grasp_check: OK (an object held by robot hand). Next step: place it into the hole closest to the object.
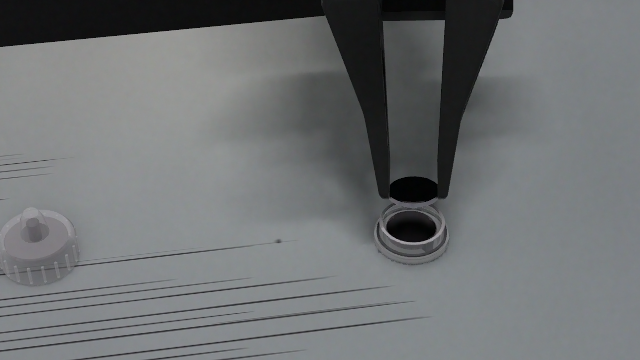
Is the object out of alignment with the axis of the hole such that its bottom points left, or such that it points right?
Right

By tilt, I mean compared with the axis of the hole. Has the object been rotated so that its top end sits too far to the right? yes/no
no

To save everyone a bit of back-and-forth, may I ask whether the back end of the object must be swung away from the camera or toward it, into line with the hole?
Toward

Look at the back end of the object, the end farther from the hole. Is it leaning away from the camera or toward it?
Away

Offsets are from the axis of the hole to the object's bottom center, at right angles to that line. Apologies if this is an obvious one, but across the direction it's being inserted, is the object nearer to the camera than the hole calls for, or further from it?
further

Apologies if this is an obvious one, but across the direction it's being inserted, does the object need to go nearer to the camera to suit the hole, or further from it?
nearer

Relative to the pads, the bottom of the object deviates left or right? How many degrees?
Hard to tell from this view: somewhere between 13.0° left and 15.0° right. I'd look again from closer, or from another side.
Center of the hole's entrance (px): [412, 221]
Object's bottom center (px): [413, 196]
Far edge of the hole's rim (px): [413, 201]
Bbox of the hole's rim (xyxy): [383, 201, 441, 241]
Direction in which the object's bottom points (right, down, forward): [0.04, 0.86, 0.50]
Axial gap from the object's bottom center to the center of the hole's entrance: 11 mm
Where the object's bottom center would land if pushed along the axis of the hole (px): [412, 217]
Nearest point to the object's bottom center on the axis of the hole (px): [413, 200]
